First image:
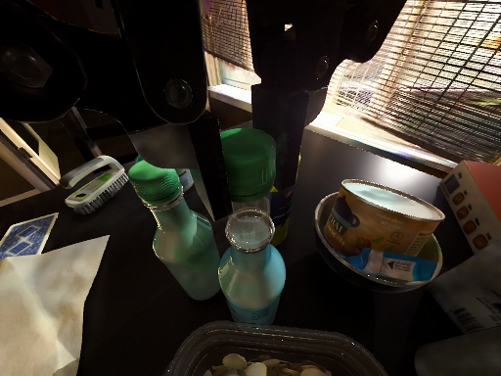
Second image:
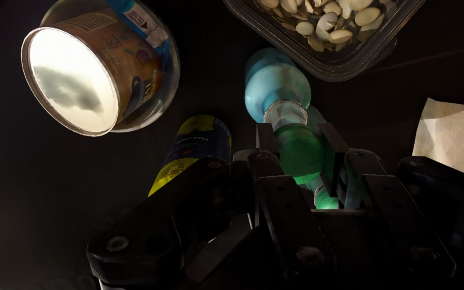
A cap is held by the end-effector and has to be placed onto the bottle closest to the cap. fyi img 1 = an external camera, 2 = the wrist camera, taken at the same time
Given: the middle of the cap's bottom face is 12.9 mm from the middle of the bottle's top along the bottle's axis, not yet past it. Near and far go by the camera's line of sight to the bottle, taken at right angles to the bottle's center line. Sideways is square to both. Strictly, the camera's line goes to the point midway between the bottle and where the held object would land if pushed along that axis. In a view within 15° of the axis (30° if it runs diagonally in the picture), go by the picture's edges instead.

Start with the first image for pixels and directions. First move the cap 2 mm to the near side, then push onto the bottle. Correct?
Yes. It's already straight, so go ahead.
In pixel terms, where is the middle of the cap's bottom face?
(244, 182)
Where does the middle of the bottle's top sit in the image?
(248, 205)
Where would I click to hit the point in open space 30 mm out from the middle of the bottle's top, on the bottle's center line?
(245, 148)
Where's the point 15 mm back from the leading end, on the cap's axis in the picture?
(241, 151)
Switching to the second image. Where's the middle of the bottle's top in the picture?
(289, 131)
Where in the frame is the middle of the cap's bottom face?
(293, 145)
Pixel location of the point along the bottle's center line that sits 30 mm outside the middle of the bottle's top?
(297, 155)
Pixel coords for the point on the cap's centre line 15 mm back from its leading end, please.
(298, 158)
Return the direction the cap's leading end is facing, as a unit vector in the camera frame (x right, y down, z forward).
[0.01, -0.41, 0.91]
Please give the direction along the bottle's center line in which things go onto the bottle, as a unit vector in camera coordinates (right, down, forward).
[0.03, -0.41, 0.91]
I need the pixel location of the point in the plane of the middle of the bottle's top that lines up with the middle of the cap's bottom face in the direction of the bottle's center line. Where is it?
(289, 135)
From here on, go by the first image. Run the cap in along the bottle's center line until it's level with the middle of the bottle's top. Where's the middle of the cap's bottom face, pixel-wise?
(245, 202)
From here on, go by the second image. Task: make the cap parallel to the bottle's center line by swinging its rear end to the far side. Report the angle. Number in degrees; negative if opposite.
-1
